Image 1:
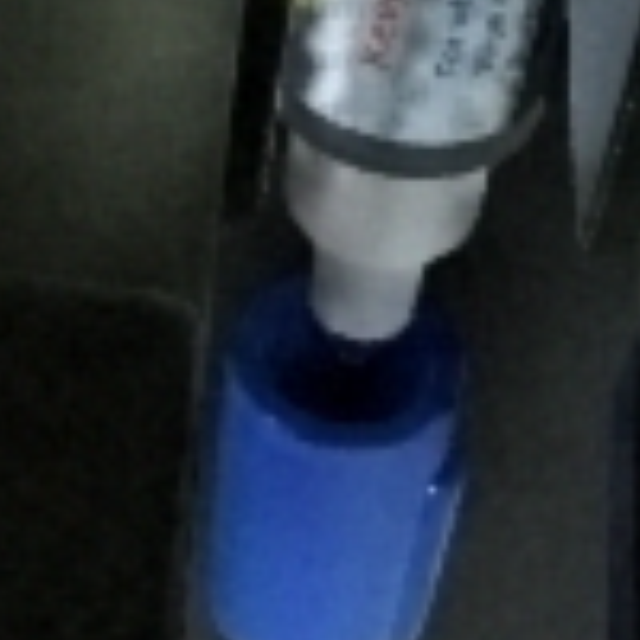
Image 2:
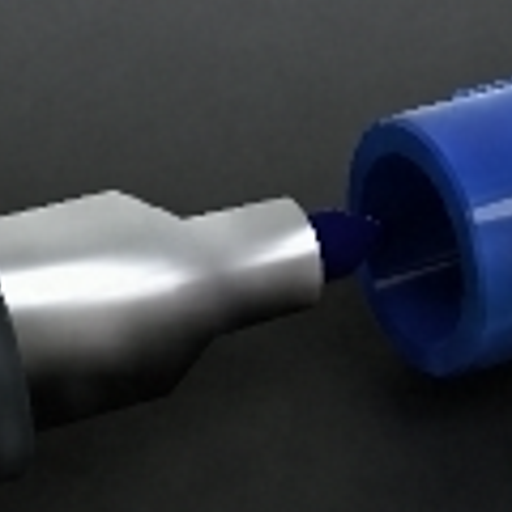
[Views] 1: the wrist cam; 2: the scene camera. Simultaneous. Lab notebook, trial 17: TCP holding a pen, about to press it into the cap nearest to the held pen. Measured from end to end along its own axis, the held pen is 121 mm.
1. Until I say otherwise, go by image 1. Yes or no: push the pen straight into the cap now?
Yes. It's lined up and straight, so guide it straight in.

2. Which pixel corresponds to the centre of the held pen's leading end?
(351, 357)

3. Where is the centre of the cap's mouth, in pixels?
(347, 354)

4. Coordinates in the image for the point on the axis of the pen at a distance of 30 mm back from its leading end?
(407, 50)

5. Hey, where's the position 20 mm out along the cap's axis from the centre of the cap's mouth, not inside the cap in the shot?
(379, 162)

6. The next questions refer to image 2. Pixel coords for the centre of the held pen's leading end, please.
(382, 231)

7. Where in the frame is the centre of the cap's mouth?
(409, 251)

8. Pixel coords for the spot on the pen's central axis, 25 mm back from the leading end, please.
(18, 325)

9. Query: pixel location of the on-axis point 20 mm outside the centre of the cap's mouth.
(130, 329)

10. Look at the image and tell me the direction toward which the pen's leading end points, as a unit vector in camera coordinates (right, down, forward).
[0.90, -0.29, 0.32]

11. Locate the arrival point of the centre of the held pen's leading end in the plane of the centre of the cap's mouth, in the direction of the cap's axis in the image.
(409, 223)

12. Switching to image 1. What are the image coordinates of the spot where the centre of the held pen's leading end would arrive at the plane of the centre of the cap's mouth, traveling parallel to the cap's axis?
(348, 374)
